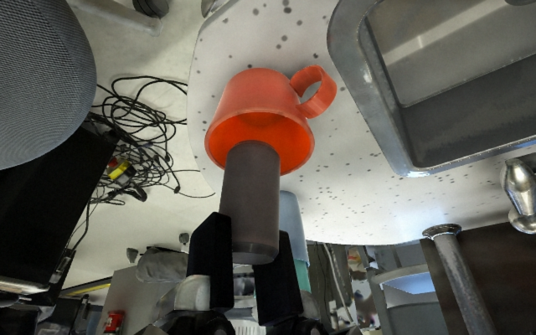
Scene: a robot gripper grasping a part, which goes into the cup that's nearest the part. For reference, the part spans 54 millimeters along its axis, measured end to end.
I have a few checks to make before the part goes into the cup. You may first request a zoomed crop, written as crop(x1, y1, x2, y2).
crop(170, 40, 420, 290)
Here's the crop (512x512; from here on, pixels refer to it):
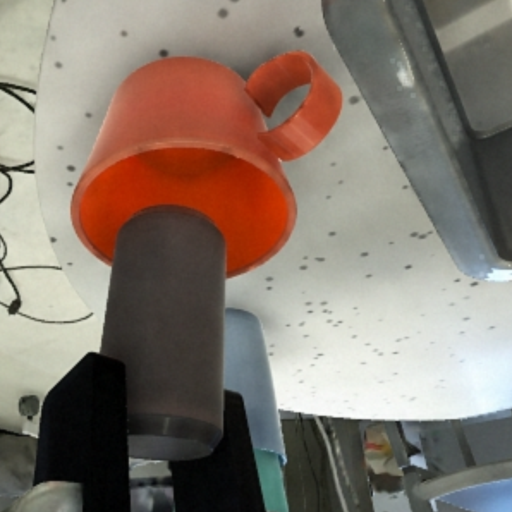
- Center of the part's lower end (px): [172, 232]
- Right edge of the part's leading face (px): [220, 234]
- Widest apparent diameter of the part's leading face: 97 px
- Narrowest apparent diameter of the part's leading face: 54 px
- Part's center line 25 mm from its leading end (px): [165, 321]
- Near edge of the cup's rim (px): [186, 148]
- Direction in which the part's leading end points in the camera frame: [0.04, -0.86, 0.52]
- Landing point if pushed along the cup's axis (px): [172, 223]
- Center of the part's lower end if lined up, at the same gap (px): [184, 233]

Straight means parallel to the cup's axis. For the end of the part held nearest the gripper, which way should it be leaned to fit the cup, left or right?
right

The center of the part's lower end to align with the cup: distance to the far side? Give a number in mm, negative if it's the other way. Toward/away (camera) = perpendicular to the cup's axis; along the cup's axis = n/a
0.5

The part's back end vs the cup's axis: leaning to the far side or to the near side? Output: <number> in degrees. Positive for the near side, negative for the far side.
-4

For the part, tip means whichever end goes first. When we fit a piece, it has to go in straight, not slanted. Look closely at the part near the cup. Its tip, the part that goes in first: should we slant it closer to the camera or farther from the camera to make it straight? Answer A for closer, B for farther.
B
